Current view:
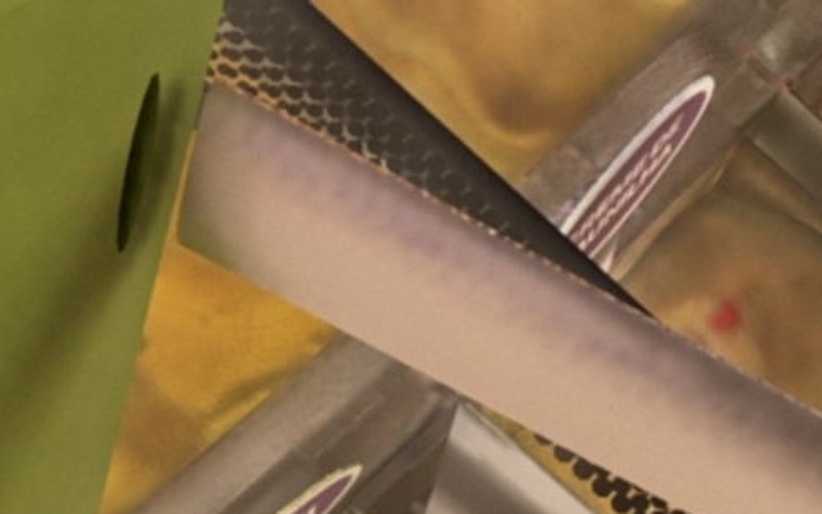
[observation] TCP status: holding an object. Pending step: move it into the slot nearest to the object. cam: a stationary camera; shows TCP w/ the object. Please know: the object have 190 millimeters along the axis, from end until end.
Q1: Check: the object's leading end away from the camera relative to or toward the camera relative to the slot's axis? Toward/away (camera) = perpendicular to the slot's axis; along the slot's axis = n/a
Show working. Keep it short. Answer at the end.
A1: Leading end at [195, 162], slot at [137, 167]
Gap along the axis ≈ 2.3 mm
Pushed straight in, it lands at [170, 147]
Its miss has a component of 19.7 px away from the camera
Scale that way ≈ 4.71 px/mm
Offset = 19.7 / 4.71 = 4.2 mm
Final answer: away

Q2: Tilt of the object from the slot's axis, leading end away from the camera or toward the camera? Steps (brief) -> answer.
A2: If it were straight, the object would be seen about 72° from end-on
It's seen about 76° from end-on
Its rear end leans 76 - 72 = 4° away from the camera, so its leading end points toward the camera
Final answer: toward

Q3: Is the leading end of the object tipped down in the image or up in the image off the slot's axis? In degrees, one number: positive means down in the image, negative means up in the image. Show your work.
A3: Leading end at [195, 162]
50 mm back along its center line: [724, 449]
If it were straight, that would be at [712, 480]
The difference has a component of 33.0 px up in the image
At about 11.42 px/mm, that's 33.0 / 11.42 = 2.9 mm
Its rear end leans asin(2.9 / 50) = 3° that way, so its leading end points down in the image
Final answer: 3
